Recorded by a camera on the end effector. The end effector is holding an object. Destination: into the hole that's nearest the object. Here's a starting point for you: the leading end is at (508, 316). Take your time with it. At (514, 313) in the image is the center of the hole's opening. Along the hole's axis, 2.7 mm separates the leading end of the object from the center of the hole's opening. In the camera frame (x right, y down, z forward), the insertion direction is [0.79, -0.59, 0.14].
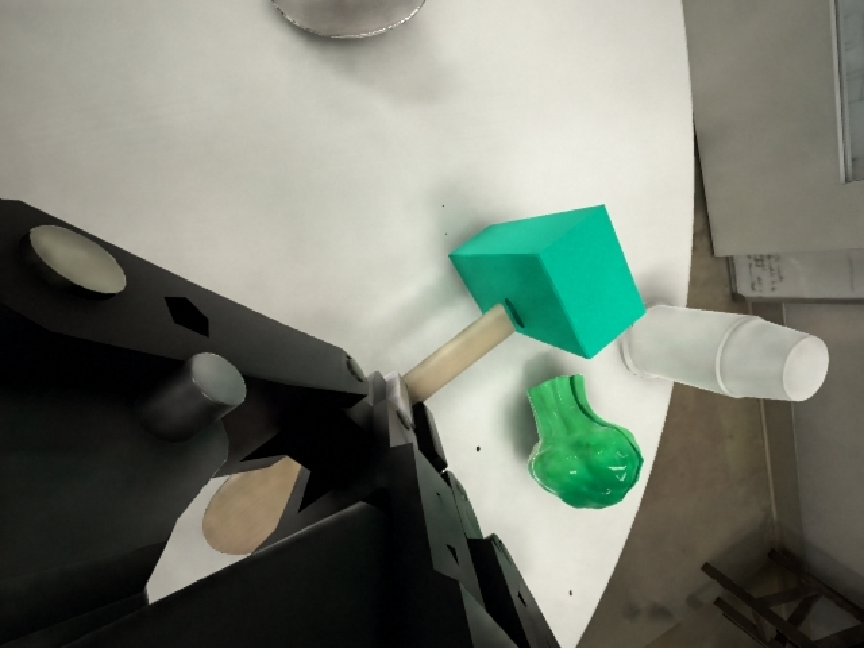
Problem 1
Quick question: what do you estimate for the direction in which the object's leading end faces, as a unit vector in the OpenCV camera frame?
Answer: [0.79, -0.59, 0.15]

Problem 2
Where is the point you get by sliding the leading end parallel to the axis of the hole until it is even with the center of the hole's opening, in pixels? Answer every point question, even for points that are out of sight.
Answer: (513, 312)

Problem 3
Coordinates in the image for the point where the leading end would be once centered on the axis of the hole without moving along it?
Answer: (509, 317)

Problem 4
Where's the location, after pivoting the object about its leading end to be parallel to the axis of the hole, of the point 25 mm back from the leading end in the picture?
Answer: (458, 354)

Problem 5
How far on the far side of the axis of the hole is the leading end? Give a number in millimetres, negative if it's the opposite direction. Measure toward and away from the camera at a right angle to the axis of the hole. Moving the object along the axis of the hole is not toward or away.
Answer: 0.4
